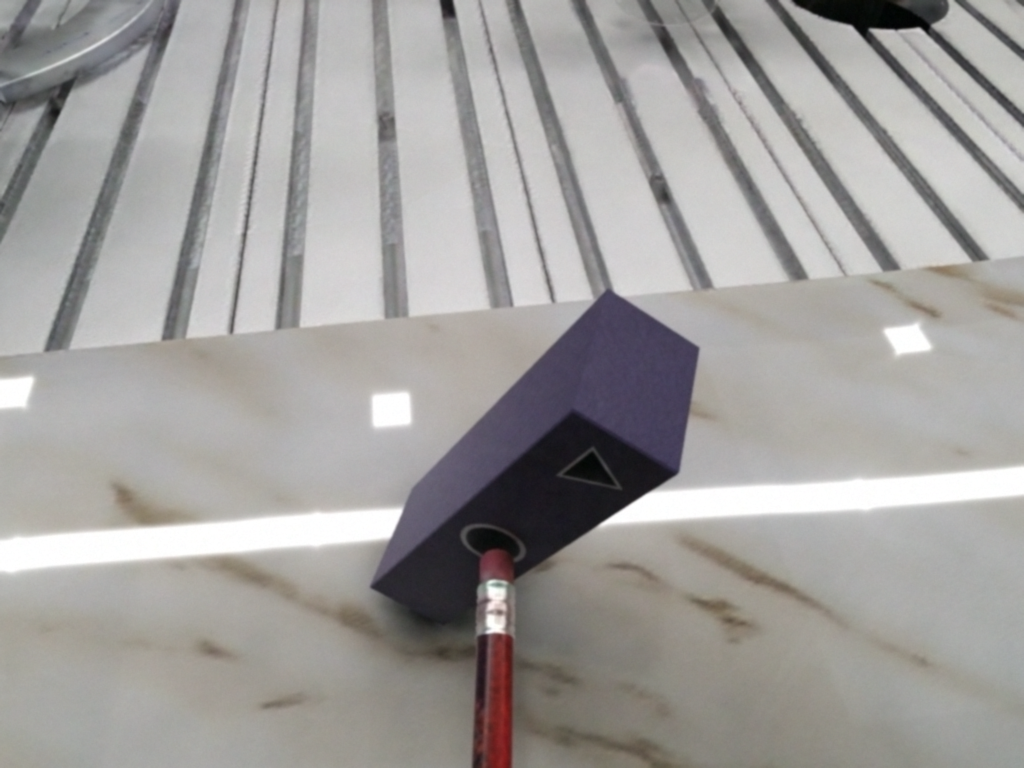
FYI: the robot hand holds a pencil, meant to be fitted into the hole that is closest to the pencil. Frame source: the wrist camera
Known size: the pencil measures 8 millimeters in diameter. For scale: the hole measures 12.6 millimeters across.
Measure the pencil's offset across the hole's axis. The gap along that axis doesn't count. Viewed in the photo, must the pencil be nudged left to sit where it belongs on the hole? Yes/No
Yes
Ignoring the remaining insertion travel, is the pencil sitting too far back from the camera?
No.
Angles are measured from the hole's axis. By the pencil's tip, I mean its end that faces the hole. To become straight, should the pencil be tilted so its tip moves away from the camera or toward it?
It should be tilted so its tip moves toward the camera.
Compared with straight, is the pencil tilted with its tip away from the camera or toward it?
It's tilted with its tip away from the camera.
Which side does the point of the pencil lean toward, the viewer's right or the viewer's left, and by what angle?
The viewer's left, 14.5°
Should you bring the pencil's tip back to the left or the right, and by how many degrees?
The right, 14.5°
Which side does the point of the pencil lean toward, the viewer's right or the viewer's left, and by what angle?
The viewer's left, 14.5°
